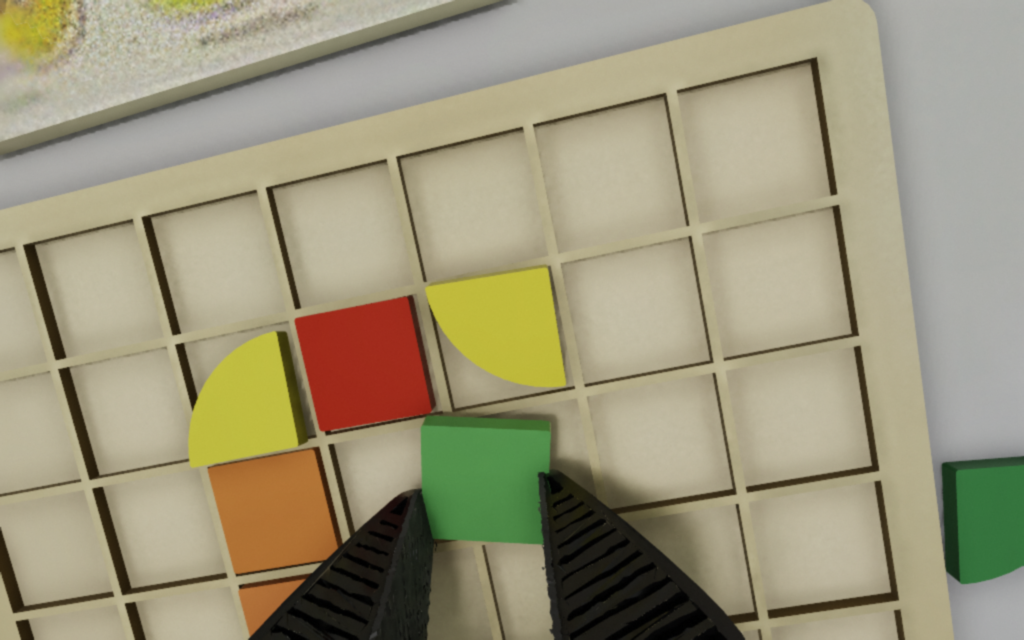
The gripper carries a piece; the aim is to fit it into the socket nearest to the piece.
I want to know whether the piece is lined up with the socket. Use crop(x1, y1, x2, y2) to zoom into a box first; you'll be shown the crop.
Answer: crop(280, 230, 690, 640)
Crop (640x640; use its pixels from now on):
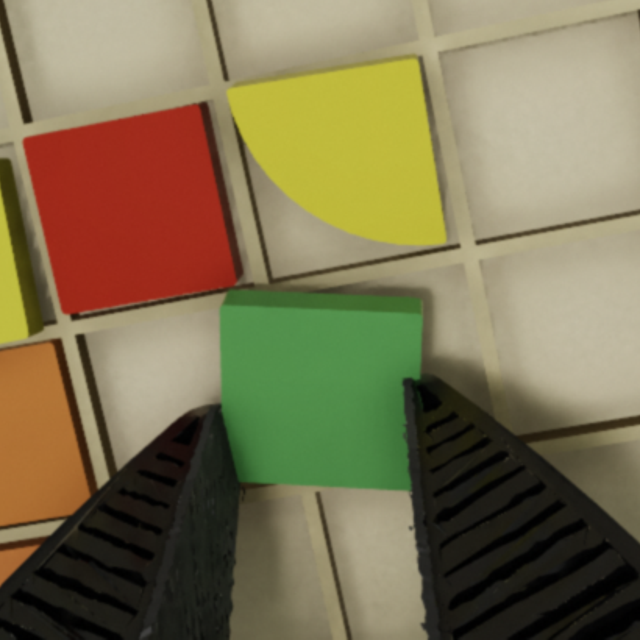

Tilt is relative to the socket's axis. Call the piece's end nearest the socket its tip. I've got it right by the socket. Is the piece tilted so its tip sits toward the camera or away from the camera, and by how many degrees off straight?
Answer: Tip toward the camera, 8.1°

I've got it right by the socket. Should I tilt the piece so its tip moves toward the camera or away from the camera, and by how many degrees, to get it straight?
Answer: Tip away from the camera, 8.1°

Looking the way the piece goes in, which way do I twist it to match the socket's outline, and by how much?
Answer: Counterclockwise, 13.5°

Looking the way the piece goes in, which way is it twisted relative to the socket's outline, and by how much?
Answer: Clockwise, 13.5°

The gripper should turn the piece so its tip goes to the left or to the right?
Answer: So the tip goes to the right.

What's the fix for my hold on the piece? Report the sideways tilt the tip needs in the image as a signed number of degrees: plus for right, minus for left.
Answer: 3.4°

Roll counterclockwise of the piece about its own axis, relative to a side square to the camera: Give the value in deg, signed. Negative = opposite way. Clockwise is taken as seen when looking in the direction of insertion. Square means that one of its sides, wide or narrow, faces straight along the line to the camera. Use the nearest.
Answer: +9.0

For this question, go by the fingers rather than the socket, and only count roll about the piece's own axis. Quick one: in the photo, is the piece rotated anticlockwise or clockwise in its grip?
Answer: It's rotated clockwise in its grip.

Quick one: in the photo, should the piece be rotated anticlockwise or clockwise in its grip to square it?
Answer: It should be rotated anticlockwise in its grip.
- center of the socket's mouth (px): [386, 372]
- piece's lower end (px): [323, 381]
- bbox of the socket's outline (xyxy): [270, 261, 501, 479]
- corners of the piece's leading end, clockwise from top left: [226, 289], [422, 297], [415, 469], [229, 460]
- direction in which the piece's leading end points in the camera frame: [0.06, -0.26, 0.96]
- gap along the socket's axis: 6.3 mm
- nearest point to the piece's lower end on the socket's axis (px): [383, 389]
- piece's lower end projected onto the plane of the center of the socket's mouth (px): [328, 365]
